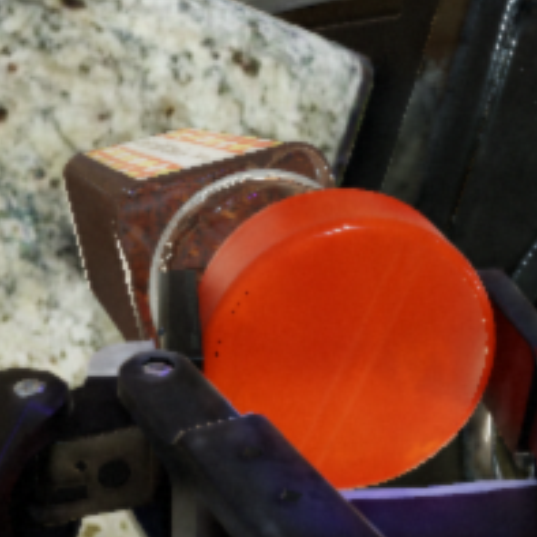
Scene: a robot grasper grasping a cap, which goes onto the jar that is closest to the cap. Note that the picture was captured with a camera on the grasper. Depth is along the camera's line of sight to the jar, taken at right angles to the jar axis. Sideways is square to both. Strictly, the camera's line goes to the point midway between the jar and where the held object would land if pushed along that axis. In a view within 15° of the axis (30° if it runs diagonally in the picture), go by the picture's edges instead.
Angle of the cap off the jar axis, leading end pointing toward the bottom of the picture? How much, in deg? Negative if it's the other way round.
-14

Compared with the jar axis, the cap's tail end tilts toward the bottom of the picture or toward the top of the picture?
Down

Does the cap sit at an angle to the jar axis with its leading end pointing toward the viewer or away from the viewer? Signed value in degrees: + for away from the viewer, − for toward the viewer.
7

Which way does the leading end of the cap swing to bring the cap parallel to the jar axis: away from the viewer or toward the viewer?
Toward

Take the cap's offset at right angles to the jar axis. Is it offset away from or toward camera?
Away

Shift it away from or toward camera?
Toward

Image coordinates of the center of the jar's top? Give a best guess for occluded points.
[296, 304]

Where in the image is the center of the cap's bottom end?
[330, 320]

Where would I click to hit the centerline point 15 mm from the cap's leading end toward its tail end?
[346, 352]

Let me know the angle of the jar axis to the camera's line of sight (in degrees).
27

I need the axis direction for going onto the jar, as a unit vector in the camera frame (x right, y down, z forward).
[-0.28, -0.12, 0.95]

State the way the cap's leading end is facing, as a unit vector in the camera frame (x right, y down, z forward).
[-0.06, -0.26, 0.96]

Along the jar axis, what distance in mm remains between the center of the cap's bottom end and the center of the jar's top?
10.9 mm

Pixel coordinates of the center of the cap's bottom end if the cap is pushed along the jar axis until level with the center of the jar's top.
[309, 307]
